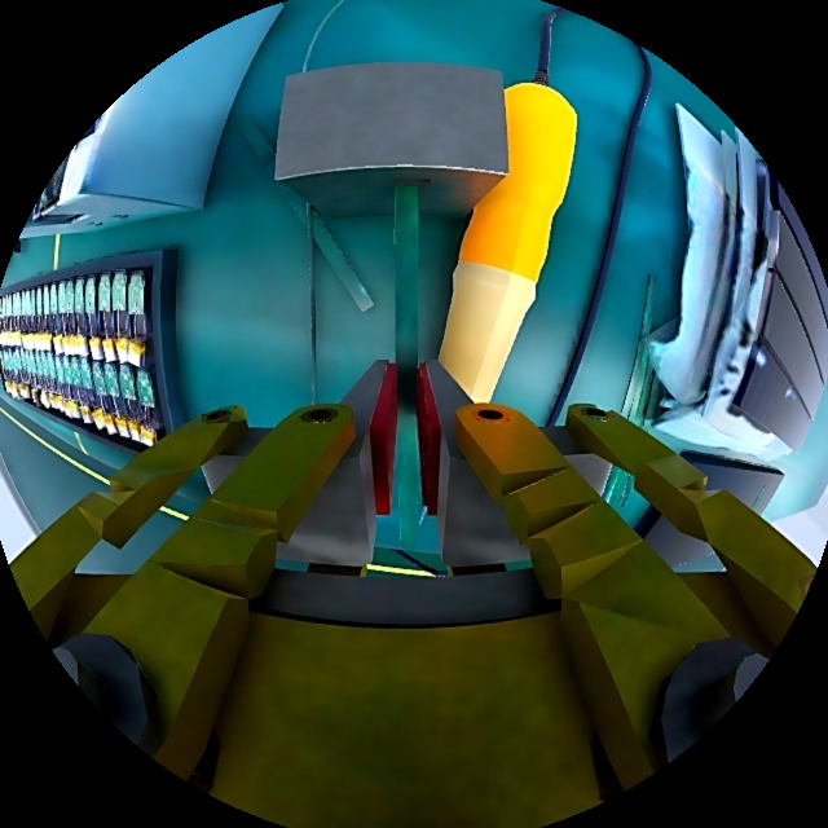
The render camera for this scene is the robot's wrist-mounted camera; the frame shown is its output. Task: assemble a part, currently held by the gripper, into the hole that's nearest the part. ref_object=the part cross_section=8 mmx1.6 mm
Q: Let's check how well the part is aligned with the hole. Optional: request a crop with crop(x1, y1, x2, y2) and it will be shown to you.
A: crop(340, 120, 470, 250)
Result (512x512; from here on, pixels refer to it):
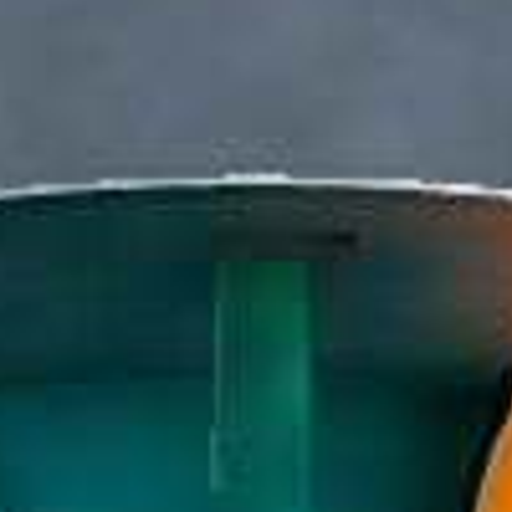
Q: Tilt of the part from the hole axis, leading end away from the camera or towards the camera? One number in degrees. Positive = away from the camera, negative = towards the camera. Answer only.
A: 5
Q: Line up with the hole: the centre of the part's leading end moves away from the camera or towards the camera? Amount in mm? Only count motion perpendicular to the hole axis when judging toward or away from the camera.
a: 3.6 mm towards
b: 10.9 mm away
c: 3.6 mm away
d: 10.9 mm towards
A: a
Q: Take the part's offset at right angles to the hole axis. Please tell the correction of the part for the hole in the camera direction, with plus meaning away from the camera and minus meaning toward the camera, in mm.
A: -3.6 mm
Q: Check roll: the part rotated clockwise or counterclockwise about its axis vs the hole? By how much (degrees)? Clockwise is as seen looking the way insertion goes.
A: 1 degree counterclockwise
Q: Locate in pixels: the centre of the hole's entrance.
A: (283, 243)
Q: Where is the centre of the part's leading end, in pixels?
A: (261, 261)
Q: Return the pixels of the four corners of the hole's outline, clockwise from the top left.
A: (202, 231), (365, 232), (358, 256), (205, 255)
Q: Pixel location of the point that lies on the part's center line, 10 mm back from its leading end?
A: (261, 359)
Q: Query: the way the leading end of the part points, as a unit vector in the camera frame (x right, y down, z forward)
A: [0.00, -0.93, -0.36]
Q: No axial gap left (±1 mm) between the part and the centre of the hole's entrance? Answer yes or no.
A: yes
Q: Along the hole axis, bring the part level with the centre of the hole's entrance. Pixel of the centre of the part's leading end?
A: (261, 255)
